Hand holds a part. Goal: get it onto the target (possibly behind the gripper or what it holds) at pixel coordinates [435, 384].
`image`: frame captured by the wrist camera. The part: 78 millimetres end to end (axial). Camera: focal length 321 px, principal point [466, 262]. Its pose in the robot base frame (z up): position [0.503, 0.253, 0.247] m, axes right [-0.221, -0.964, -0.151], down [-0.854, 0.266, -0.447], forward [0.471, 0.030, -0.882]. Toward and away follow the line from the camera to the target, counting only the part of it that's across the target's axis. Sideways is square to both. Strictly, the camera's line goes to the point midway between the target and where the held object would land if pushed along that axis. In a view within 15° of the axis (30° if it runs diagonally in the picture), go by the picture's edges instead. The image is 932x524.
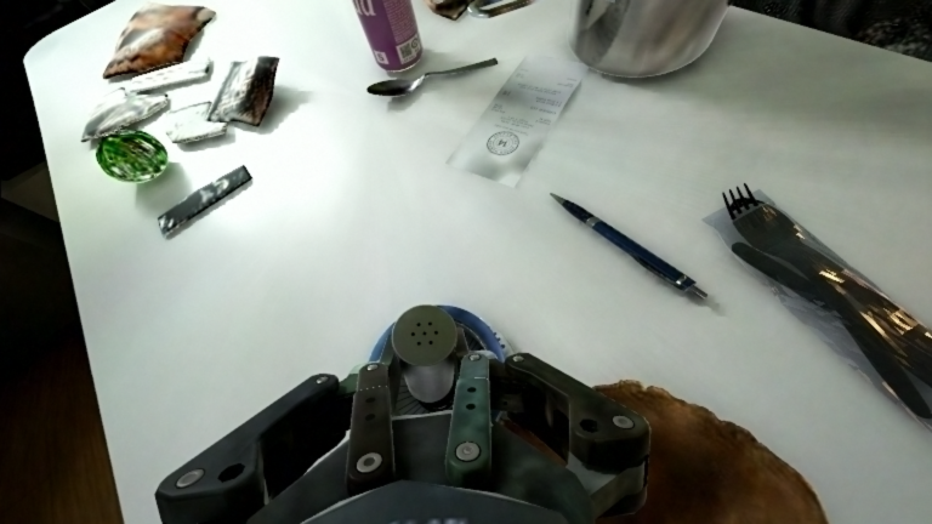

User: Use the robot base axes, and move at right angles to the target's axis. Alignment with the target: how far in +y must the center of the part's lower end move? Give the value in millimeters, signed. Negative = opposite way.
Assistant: -1.6
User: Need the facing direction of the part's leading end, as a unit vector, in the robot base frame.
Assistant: [-0.08, 0.23, -0.97]
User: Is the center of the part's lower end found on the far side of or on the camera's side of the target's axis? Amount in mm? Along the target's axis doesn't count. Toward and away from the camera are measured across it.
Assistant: 4.1 mm to the far side
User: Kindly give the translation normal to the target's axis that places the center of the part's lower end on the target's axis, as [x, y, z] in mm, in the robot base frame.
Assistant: [-4.6, -1.6, 0.0]
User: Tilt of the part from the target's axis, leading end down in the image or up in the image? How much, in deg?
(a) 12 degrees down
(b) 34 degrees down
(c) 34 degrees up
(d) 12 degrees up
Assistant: a
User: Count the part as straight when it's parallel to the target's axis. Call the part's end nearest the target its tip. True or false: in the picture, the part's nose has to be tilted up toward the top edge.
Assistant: True
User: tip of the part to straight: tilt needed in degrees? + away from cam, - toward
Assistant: -8°
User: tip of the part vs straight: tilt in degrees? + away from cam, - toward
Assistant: +8°
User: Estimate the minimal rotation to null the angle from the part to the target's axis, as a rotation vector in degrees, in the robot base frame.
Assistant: [-13, -5, 0]
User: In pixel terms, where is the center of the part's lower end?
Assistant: [430, 377]
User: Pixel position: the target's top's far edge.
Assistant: [416, 375]
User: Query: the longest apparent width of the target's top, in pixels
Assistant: 46
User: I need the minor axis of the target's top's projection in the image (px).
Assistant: 42
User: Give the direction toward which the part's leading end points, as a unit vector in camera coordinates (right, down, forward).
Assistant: [-0.06, 0.57, 0.82]
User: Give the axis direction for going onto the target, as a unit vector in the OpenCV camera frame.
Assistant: [0.15, 0.45, 0.88]
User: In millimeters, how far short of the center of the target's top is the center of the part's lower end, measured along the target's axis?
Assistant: Unclear from nearly end-on: about 2 to 26 mm. A side view would help.
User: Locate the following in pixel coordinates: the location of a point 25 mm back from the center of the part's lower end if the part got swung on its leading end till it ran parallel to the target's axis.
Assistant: [420, 372]
